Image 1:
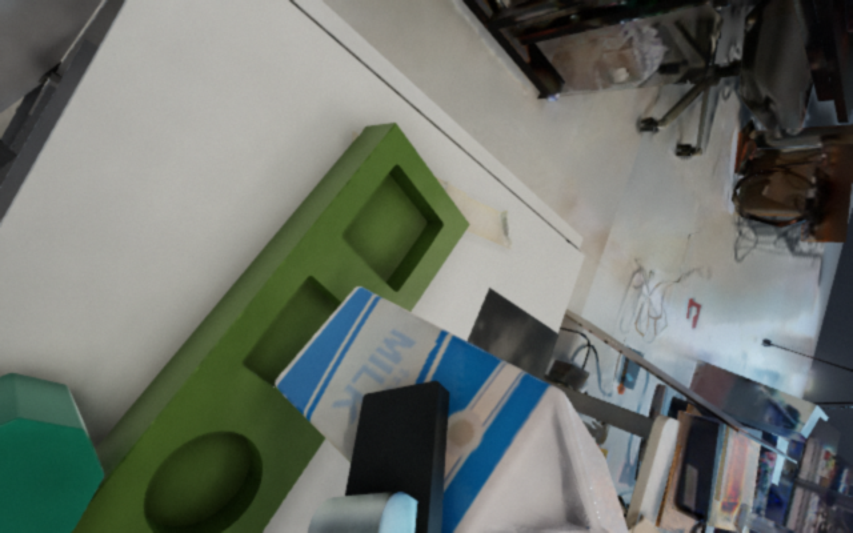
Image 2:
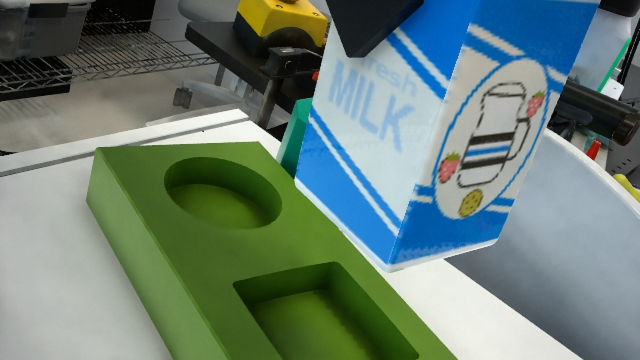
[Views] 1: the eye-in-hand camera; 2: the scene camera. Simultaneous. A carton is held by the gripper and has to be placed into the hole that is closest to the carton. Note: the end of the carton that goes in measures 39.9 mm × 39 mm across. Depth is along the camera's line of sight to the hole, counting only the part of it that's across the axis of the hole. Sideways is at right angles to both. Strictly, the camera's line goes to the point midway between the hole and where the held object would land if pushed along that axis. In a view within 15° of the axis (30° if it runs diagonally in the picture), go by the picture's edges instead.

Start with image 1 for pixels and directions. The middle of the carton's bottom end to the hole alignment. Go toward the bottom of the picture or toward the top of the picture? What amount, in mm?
1.0 mm down
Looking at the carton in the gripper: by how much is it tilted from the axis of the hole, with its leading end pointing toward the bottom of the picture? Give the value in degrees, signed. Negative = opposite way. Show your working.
Leading end at (349, 361)
50 mm back along its center line: (451, 436)
If it were straight, that would be at (454, 415)
The difference has a component of 20.8 px toward the bottom of the picture
At about 3.99 px/mm, that's 20.8 / 3.99 = 5.2 mm
Its tail end leans asin(5.2 / 50) = 6° that way, so its leading end points toward the top of the picture
Answer: -6
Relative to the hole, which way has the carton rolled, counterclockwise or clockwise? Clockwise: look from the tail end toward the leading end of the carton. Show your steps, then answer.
Across its leading end, its midline runs from (309, 409) to (386, 316)
Matched to the hole, that would run from (310, 410) to (385, 315)
So it's rolled about 2° clockwise
Answer: Clockwise
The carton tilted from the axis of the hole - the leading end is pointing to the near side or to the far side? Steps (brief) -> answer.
If it were straight, the carton would be seen about 38° from end-on
It's seen about 41° from end-on
Its tail end leans 41 - 38 = 3° to the far side, so its leading end points to the near side
Answer: Near side
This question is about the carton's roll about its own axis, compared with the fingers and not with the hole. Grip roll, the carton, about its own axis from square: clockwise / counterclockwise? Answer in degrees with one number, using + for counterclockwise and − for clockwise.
-2
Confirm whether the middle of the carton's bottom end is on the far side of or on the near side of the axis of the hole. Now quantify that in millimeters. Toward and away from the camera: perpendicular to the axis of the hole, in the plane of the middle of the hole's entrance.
6.9 mm to the near side
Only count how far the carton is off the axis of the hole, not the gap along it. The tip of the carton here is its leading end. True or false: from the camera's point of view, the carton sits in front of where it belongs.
True
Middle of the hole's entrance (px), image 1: (311, 345)
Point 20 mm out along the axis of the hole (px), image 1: (338, 359)
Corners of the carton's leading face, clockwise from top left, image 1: (355, 283), (412, 344), (343, 433), (270, 381)
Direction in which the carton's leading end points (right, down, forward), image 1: [-0.64, -0.25, 0.72]
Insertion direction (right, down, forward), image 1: [-0.66, -0.14, 0.74]
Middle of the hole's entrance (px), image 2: (325, 319)
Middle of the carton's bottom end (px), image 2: (392, 216)
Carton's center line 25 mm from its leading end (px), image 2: (421, 128)
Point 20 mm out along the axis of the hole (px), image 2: (351, 265)
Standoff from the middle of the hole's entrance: 35.3 mm
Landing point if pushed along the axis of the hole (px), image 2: (344, 314)
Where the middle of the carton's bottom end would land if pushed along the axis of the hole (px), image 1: (299, 336)
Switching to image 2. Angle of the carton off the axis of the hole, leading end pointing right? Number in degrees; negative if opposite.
7
